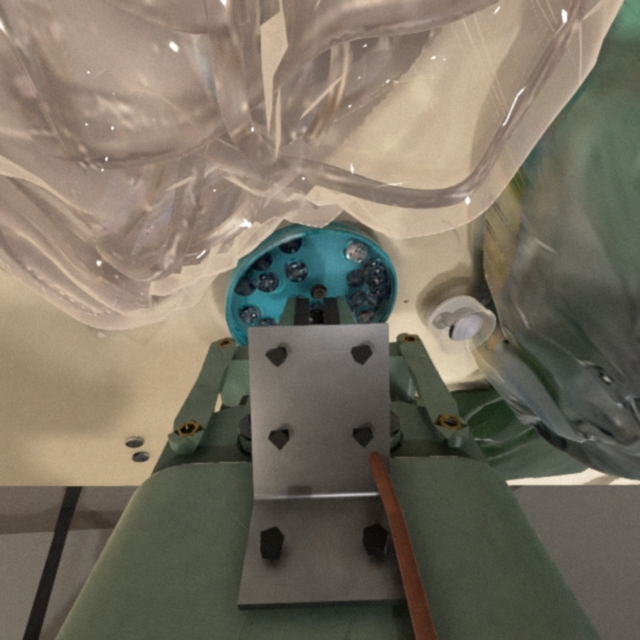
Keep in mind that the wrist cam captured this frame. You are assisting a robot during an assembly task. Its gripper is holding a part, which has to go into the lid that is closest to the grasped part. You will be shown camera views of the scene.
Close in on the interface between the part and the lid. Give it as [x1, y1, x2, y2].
[160, 120, 450, 410]
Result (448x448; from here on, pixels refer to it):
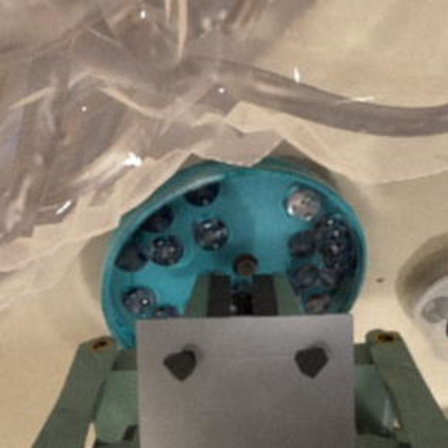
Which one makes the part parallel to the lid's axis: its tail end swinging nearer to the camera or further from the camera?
Further
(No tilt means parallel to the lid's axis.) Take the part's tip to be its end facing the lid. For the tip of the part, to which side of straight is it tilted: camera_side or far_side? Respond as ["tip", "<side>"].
["tip", "far_side"]
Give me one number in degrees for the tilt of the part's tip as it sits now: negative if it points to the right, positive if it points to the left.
-9°
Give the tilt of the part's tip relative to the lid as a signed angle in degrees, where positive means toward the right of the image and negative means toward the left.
+9°
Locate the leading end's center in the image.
[241, 305]
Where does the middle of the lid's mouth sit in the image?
[240, 295]
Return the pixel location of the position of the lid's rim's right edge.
[363, 252]
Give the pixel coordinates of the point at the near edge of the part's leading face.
[237, 290]
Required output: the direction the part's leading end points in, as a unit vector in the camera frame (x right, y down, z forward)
[-0.03, -0.54, 0.84]
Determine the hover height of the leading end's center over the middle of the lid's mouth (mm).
5.5
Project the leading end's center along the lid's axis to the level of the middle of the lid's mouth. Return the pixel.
[238, 295]
